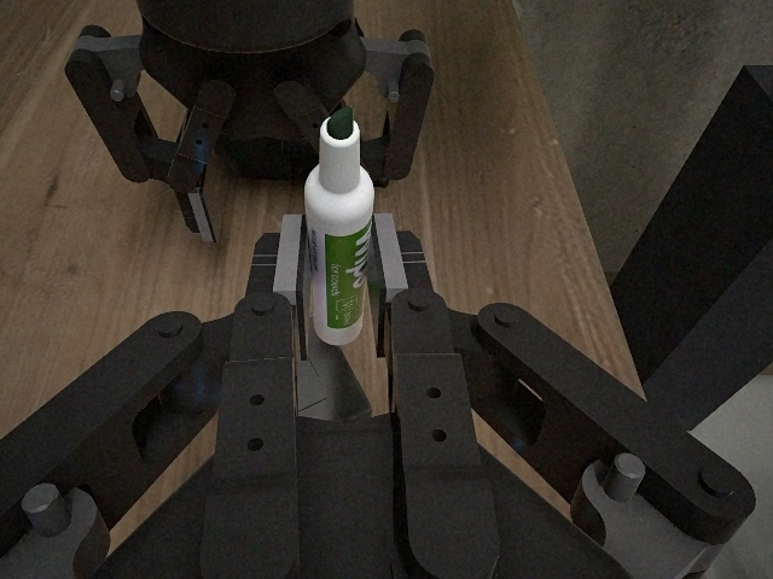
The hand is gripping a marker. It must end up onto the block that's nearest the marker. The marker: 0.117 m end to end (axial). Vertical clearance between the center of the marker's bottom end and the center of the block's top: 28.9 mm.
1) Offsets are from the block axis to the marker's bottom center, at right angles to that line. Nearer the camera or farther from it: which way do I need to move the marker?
Nearer the camera.
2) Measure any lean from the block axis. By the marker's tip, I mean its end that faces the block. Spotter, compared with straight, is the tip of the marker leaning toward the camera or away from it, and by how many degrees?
Away from the camera, 13.3°
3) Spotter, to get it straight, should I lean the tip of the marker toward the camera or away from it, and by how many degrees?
Toward the camera, 13.3°
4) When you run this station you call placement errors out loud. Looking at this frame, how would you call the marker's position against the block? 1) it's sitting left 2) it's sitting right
2
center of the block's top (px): [285, 381]
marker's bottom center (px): [338, 322]
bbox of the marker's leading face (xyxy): [313, 300, 362, 345]
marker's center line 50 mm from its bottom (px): [338, 264]
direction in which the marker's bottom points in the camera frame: [-0.08, 0.40, 0.91]
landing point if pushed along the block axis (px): [339, 361]
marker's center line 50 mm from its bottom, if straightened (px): [335, 232]
